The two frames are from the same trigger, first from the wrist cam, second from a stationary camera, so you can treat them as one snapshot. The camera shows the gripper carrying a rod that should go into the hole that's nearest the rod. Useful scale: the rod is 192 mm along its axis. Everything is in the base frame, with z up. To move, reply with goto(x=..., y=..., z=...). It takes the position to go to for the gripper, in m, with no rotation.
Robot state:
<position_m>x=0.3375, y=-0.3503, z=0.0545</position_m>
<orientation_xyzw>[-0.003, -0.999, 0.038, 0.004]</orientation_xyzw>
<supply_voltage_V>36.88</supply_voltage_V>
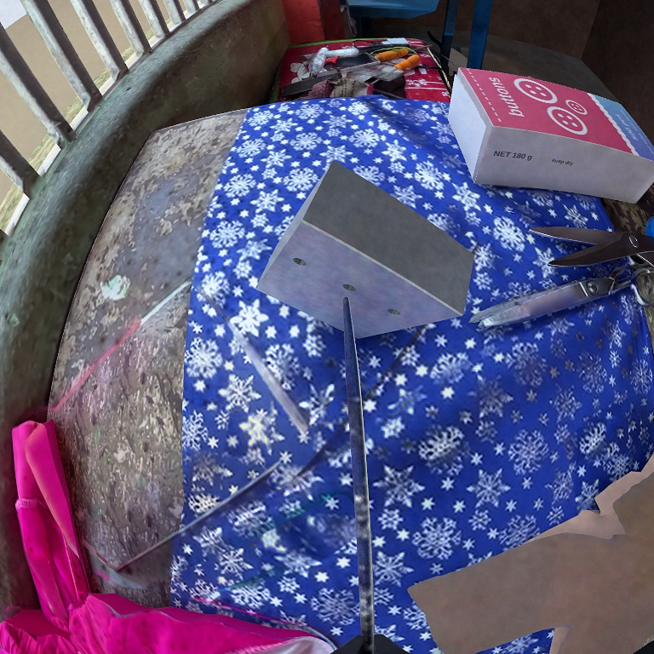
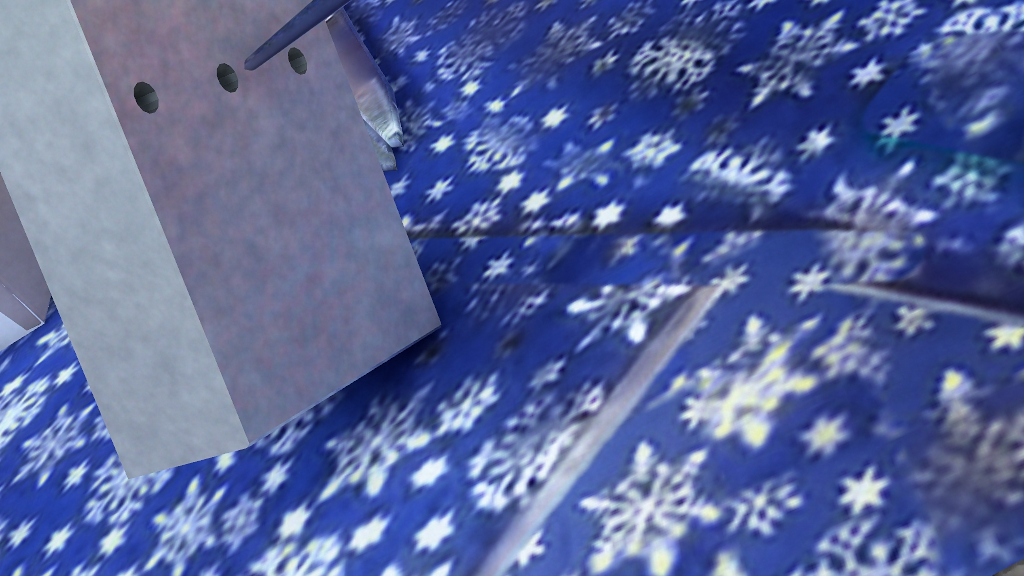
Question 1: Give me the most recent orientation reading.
[-0.003, -0.999, 0.038, 0.004]
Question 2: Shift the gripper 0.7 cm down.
goto(x=0.3375, y=-0.3503, z=0.0475)
